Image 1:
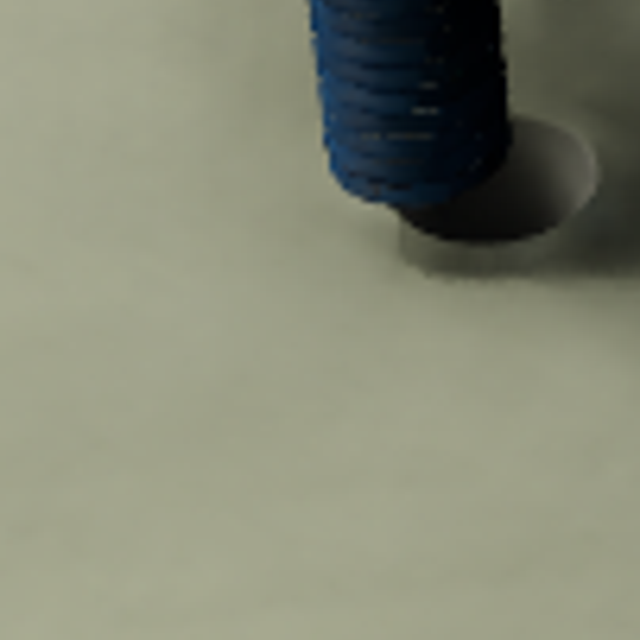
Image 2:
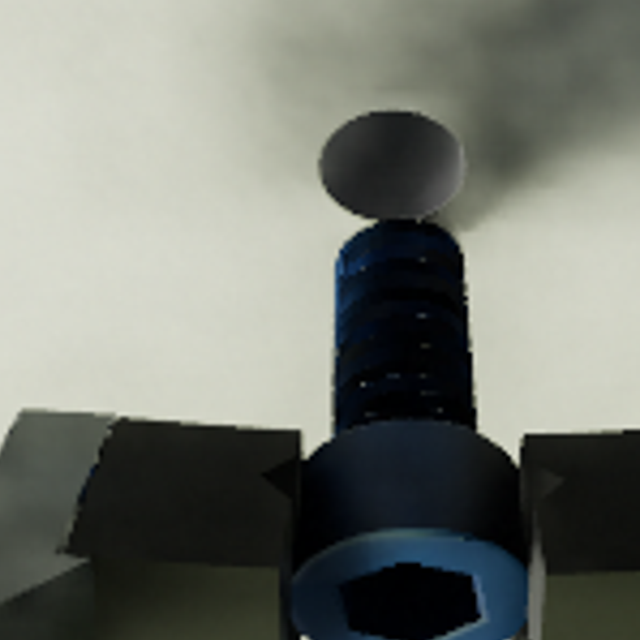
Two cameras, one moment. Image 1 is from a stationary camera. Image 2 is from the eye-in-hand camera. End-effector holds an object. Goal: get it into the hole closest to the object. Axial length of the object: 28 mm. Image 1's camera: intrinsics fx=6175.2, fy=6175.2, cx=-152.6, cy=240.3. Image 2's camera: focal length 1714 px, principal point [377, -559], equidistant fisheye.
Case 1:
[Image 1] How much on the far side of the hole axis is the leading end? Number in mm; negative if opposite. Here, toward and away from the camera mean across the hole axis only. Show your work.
Image 1: leading end at [419, 149], hole at [492, 176]
Image 2: leading end at [399, 261], hole at [392, 168]
Let g be the gap along the axis, d the offset away from image 1's camera, and s the offset to the right in image 1
s ≈ -3.0 mm
In image 1 it looks 1.5 mm out along the axis: 0.79 g + 0.62 d = 1.5
In image 2 it looks 6.0 mm out along the axis: 0.61 g - 0.51 d - 0.61 s = 6.0
Solving: g = 4.3 mm, d = -3.0 mm
=> -3.0

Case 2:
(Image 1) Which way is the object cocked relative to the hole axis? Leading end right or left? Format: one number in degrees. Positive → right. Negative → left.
0

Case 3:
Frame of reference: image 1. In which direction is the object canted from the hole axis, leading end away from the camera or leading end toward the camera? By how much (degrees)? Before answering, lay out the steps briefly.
If it were straight, the object would be seen about 52° from end-on
It's seen about 52° from end-on
Its tail end leans 52 - 52 = 0°
=> 0°

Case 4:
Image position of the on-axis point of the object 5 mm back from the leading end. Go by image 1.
[409, 58]

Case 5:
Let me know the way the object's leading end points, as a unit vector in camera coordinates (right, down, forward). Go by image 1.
[0.14, 0.77, 0.62]

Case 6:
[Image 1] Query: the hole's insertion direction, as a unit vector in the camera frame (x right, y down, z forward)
[0.14, 0.78, 0.62]

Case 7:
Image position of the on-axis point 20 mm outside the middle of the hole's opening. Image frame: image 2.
[395, 386]

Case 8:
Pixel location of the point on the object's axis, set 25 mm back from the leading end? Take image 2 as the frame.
[409, 562]

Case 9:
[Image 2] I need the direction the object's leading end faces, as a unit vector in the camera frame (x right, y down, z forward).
[-0.01, -0.23, 0.97]

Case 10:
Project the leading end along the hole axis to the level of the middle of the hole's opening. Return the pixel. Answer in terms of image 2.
[398, 219]

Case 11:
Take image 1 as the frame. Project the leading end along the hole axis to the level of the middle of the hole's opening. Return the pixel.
[427, 226]

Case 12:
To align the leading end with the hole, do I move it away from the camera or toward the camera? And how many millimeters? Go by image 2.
Toward, 4.3 mm

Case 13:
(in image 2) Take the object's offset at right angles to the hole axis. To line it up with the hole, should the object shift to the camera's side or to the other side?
the camera's side
